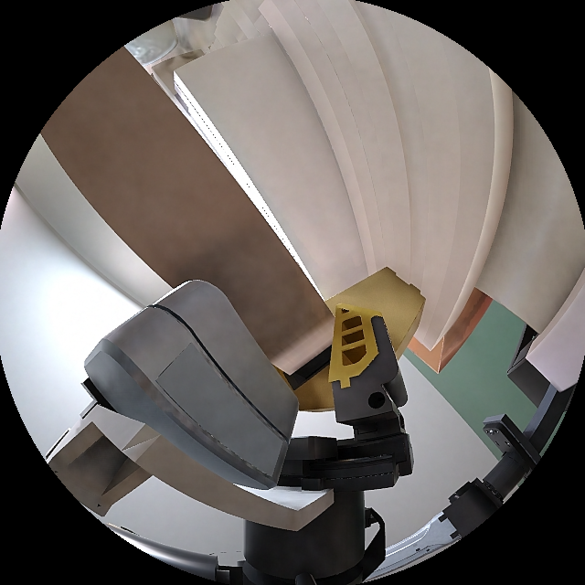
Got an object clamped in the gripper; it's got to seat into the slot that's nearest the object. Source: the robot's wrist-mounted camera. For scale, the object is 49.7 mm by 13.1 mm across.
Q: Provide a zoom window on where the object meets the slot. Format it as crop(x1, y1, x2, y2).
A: crop(30, 80, 390, 440)
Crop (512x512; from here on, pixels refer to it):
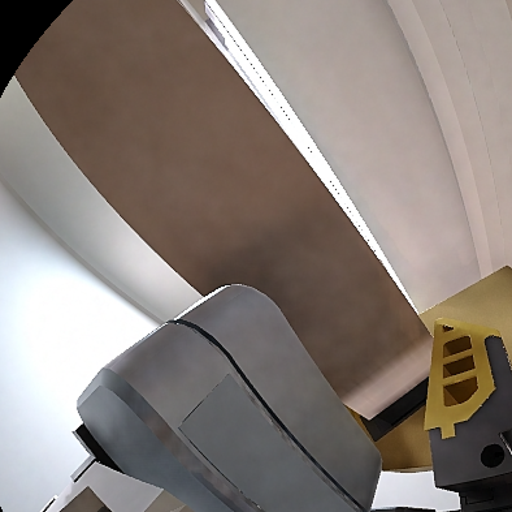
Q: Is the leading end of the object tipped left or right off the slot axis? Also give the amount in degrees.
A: right, 7°
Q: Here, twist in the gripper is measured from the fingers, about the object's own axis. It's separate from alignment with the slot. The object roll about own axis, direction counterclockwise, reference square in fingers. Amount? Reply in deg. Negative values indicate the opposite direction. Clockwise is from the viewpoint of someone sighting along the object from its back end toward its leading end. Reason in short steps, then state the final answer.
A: Across its leading end, its midline runs from (364, 411) to (442, 352)
Square in the fingers, that would run from (361, 394) to (449, 369)
So it's rolled about 26° counterclockwise
Answer: 26
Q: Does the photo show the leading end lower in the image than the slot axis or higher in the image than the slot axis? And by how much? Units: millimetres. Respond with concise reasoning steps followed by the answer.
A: Leading end at (403, 382), slot at (414, 393)
Gap along the axis ≈ 3.9 mm
Pushed straight in, it lands at (405, 385)
Its miss has a component of 9.3 px up in the image
Scale that way ≈ 1.84 px/mm
Offset = 9.3 / 1.84 = 5.1 mm
Answer: higher, 5.1 mm
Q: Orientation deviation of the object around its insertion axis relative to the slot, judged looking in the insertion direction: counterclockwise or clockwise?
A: clockwise
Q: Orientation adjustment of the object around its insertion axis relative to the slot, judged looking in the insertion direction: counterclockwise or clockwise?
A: counterclockwise
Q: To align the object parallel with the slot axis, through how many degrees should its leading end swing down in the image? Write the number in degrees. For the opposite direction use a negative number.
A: -9
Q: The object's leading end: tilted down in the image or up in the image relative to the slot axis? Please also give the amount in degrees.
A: down, 9°
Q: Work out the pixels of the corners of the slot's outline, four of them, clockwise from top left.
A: (368, 412), (444, 351), (461, 370), (381, 434)
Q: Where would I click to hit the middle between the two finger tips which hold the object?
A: (384, 344)
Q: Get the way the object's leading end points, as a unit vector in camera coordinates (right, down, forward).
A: [0.51, 0.61, 0.61]
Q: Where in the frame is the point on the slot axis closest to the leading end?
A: (411, 391)
